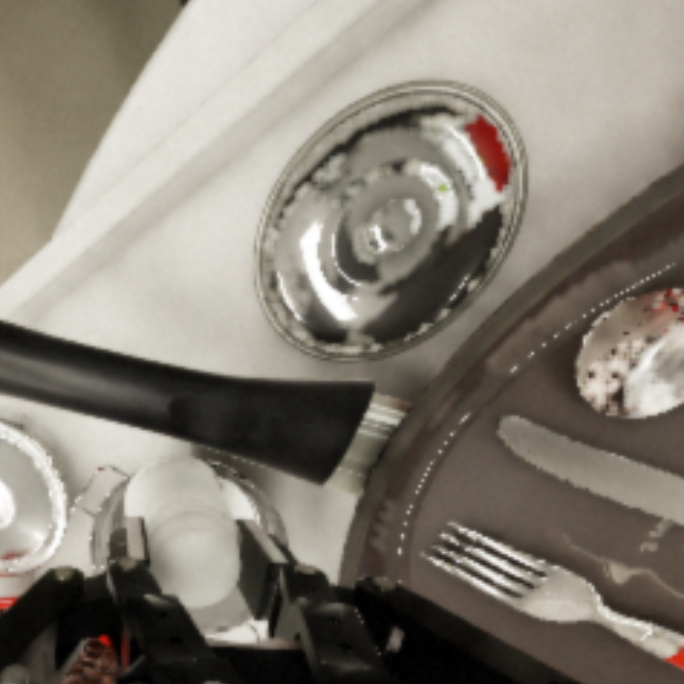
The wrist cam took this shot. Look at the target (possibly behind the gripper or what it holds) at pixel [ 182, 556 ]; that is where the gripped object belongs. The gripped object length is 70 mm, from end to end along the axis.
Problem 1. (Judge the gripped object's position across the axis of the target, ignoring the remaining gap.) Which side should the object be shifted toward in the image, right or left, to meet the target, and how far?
Right, 11 mm
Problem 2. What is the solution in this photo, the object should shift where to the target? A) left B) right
B
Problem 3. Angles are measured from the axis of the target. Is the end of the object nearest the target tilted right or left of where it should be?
left
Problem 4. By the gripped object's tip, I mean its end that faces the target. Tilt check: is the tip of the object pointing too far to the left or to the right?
left
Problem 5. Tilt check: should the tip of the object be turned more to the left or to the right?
right
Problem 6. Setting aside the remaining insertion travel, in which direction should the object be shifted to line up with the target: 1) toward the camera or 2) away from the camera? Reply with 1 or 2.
2
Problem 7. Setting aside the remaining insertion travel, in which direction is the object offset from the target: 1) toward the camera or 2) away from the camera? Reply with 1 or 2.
1
